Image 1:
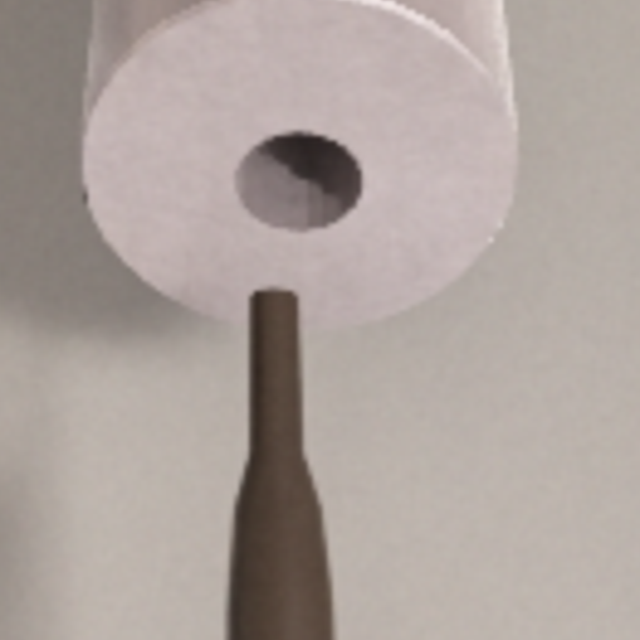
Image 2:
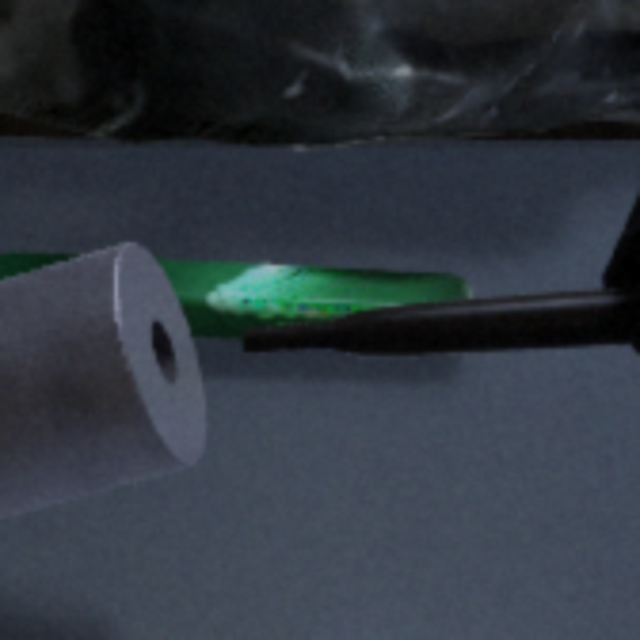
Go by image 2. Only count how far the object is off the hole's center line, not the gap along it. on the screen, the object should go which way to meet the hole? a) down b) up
b

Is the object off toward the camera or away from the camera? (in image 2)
toward the camera

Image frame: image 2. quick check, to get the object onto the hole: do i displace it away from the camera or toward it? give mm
away from the camera, 1 mm

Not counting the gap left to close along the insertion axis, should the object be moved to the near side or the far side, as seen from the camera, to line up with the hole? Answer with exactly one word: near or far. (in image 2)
far

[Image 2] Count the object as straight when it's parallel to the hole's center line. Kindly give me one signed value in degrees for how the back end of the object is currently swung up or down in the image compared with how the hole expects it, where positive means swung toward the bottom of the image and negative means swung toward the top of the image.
+12°

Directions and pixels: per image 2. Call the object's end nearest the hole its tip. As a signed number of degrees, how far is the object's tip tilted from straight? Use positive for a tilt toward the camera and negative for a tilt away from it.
+13°

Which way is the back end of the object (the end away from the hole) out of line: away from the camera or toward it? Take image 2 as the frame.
Away from the camera
